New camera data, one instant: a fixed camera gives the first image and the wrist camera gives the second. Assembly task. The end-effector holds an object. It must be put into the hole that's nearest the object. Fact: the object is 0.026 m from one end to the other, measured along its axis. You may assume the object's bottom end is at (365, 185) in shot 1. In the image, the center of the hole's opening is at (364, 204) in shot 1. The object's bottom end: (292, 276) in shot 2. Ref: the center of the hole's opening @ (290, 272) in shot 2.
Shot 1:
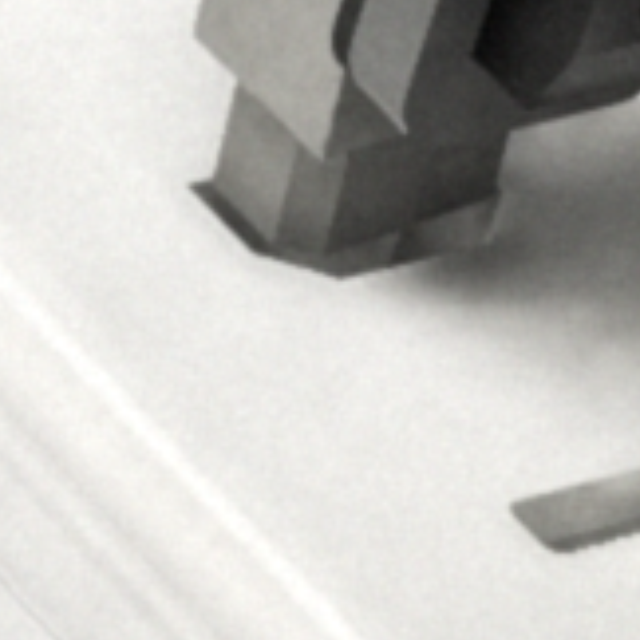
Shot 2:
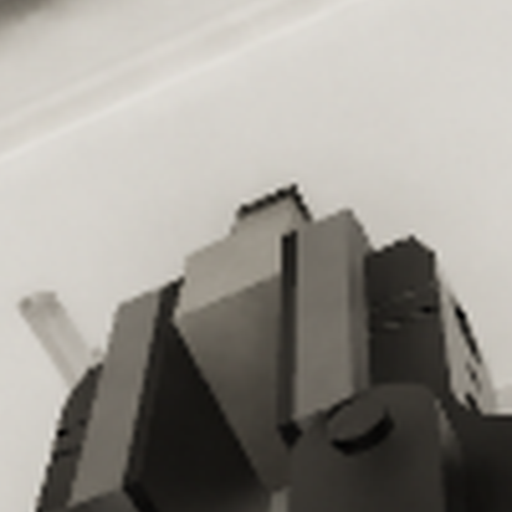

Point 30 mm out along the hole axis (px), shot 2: (283, 426)
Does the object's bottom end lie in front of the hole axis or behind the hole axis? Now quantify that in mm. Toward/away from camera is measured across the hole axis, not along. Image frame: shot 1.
0.1 mm behind
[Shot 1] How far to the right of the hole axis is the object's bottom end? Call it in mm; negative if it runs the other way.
-0.3
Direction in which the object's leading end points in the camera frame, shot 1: [-0.19, 0.77, 0.61]
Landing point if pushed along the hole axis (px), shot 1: (360, 201)
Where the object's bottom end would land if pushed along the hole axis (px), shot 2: (292, 270)
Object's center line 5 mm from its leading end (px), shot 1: (382, 118)
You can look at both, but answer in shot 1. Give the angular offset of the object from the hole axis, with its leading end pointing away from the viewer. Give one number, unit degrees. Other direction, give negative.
4
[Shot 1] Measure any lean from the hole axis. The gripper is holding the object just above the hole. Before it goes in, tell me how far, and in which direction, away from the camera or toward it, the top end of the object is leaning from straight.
4 degrees, toward the camera
